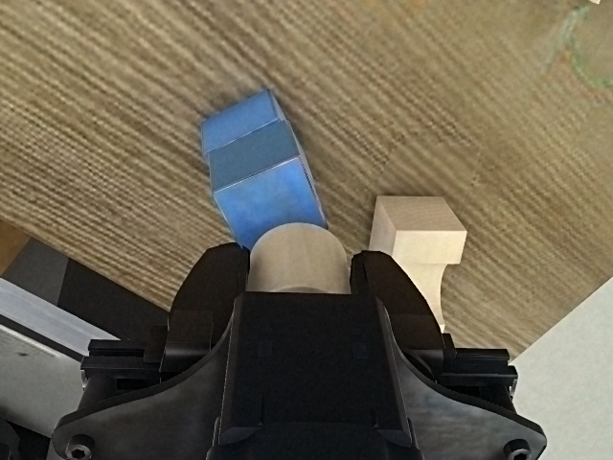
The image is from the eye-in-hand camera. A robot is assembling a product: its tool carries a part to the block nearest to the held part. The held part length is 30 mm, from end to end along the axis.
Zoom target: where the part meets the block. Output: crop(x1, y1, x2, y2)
crop(160, 100, 410, 350)
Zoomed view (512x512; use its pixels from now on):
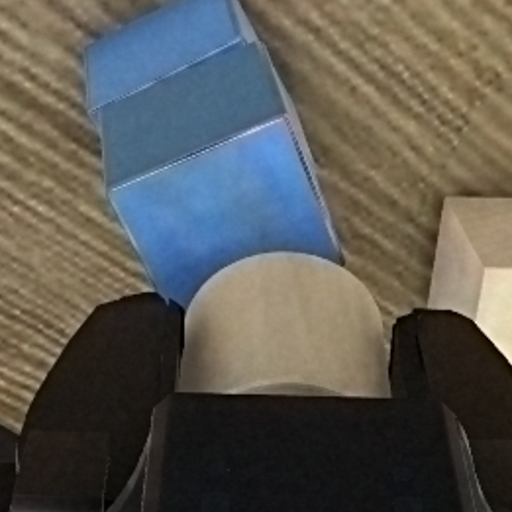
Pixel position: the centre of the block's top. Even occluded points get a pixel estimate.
[231, 229]
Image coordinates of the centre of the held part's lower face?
[283, 334]
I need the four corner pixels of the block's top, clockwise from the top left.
[100, 189], [287, 112], [353, 267], [178, 337]
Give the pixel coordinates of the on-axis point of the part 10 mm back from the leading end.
[284, 375]
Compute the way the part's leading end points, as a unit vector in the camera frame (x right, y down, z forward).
[-0.02, -0.55, 0.84]
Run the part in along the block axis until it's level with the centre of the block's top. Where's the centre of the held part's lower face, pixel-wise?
[268, 275]
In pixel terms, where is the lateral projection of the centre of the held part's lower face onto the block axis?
[243, 287]
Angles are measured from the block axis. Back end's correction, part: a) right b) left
a
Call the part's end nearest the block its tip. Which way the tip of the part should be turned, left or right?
It should be turned to the left.
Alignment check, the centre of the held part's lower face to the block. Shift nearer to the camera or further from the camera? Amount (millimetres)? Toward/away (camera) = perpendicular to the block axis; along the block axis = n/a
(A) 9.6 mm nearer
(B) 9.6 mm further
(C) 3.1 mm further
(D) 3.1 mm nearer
A
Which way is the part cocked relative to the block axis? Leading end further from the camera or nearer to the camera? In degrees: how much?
0°
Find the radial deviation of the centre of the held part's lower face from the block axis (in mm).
10.4 mm
